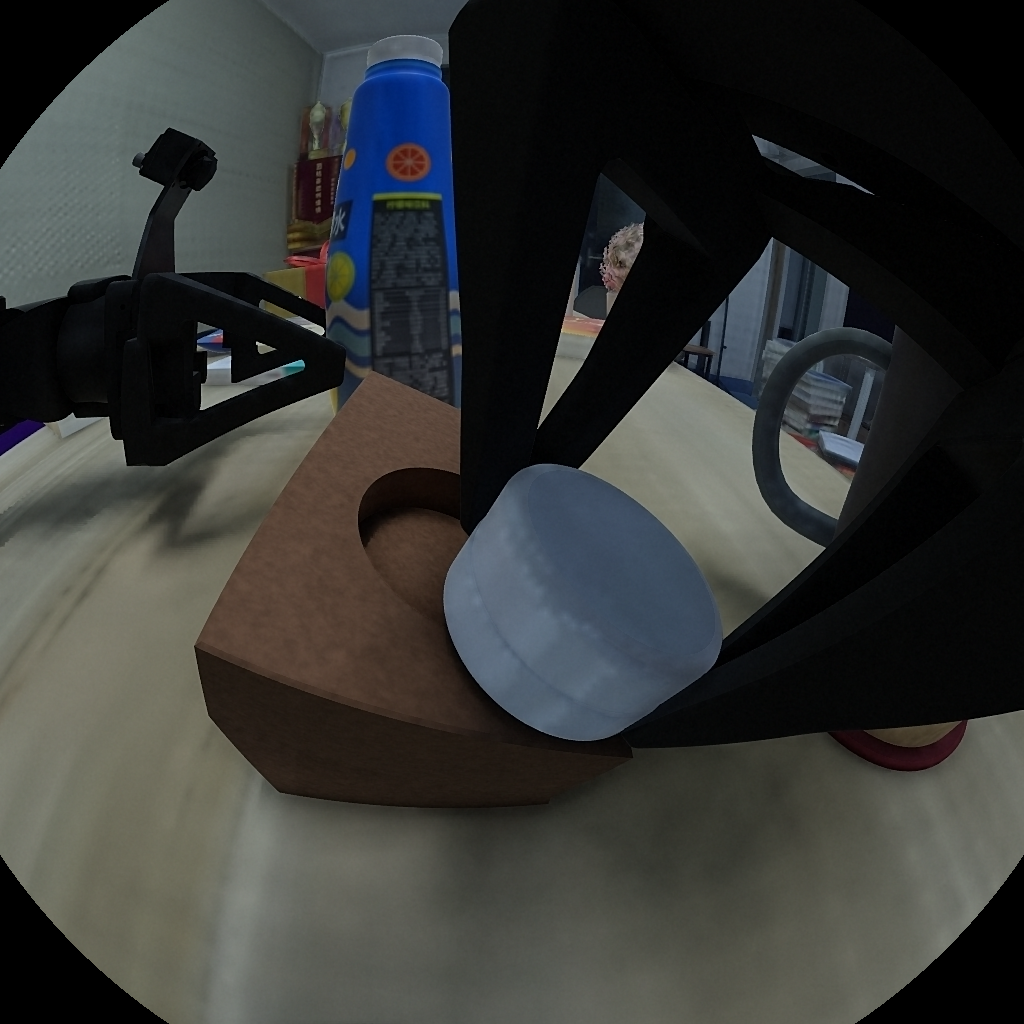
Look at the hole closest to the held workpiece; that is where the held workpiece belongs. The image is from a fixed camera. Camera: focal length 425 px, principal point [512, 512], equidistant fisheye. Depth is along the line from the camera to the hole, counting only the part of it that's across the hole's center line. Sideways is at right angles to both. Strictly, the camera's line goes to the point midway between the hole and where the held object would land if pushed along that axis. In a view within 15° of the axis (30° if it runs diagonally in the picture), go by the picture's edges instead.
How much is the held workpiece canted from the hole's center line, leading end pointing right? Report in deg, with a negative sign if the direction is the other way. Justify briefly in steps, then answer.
Leading end at [554, 629]
20 mm back along its center line: [630, 552]
If it were straight, that would be at [629, 551]
The difference has a component of 1.5 px right
At about 6.74 px/mm, that's 1.5 / 6.74 = 0.2 mm
Its rear end leans asin(0.2 / 20) = 1° that way, so its leading end points left
Answer: -1
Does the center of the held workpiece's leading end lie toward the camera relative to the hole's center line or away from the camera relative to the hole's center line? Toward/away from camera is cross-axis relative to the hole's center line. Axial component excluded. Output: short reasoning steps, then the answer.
Leading end at [554, 629], hole at [468, 541]
Gap along the axis ≈ 2.7 mm
Pushed straight in, it lands at [546, 637]
Its miss has a component of 27.7 px toward the camera
Scale that way ≈ 3.55 px/mm
Offset = 27.7 / 3.55 = 7.8 mm
Answer: toward
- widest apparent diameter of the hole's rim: 226 px
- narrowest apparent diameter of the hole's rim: 142 px
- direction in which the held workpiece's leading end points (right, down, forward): [-0.50, 0.70, 0.51]
